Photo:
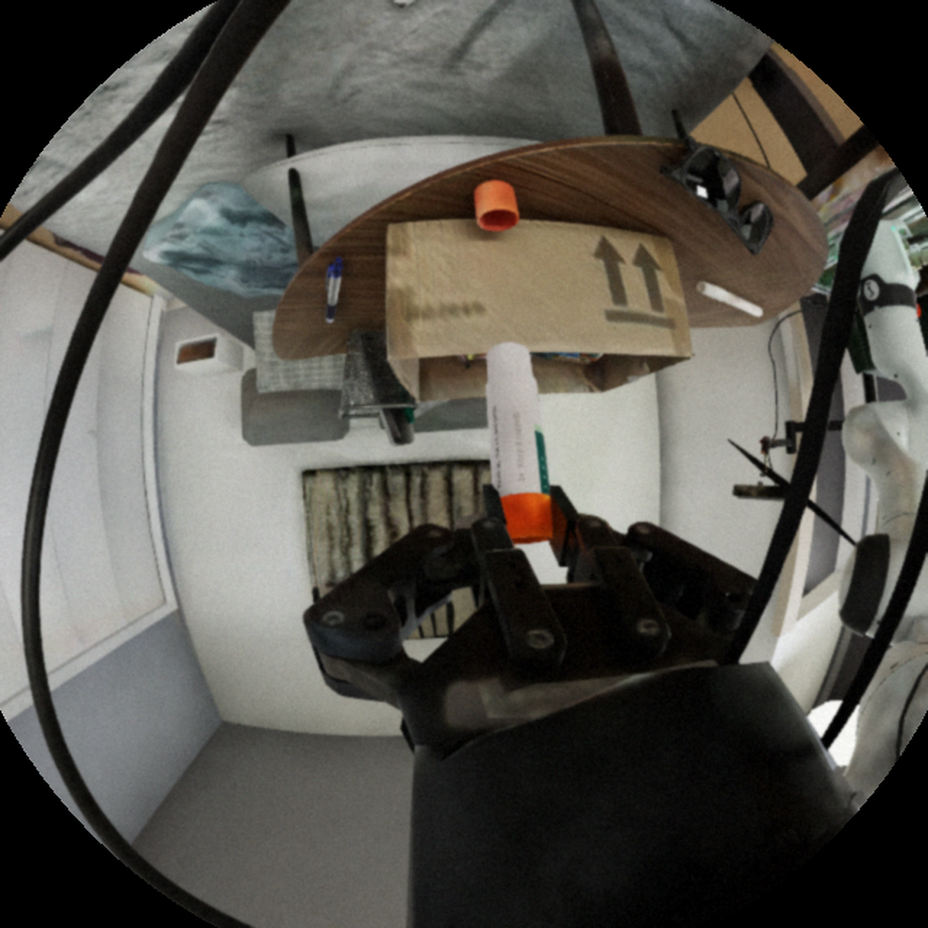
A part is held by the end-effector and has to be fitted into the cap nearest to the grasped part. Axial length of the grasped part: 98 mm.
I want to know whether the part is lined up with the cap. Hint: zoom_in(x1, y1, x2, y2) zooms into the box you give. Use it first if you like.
zoom_in(310, 170, 780, 640)
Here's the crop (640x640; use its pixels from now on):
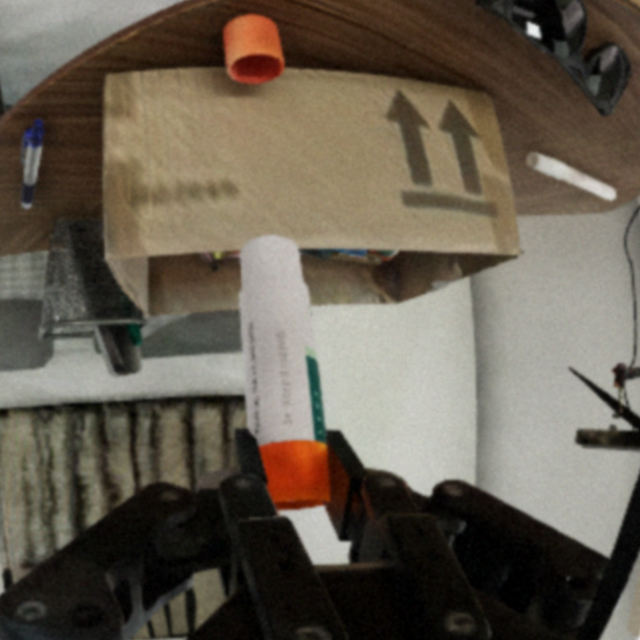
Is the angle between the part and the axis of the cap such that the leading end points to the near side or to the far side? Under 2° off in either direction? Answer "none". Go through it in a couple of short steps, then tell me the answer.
If it were straight, the part would be seen about 76° from end-on
It's seen about 54° from end-on
Its tail end leans 76 - 54 = 22° to the near side, so its leading end points to the far side
Answer: far side
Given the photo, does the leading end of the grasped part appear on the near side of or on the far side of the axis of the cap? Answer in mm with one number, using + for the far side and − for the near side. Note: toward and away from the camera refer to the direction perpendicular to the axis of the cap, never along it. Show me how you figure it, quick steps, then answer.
Leading end at (269, 253), cap at (255, 69)
Gap along the axis ≈ 92.4 mm
Pushed straight in, it lands at (246, 64)
Its miss has a component of 5.0 px to the near side
Scale that way ≈ 1.2 px/mm
Offset = 5.0 / 1.2 = 4.2 mm
Answer: -4.2
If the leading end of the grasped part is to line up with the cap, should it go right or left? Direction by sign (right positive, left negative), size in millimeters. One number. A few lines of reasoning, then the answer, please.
Leading end at (269, 253), cap at (255, 69)
Gap along the axis ≈ 92.4 mm
Pushed straight in, it lands at (246, 64)
Its miss has a component of 8.3 px left
Scale that way ≈ 2.2 px/mm
Offset = 8.3 / 2.2 = 3.8 mm
Answer: 3.8
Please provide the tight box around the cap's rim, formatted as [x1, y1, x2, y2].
[229, 54, 282, 82]
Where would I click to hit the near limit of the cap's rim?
(253, 54)
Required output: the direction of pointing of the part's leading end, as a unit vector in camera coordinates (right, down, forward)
[-0.03, -0.94, 0.34]
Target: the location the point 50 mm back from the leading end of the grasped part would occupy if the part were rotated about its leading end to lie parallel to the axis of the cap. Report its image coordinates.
(279, 378)
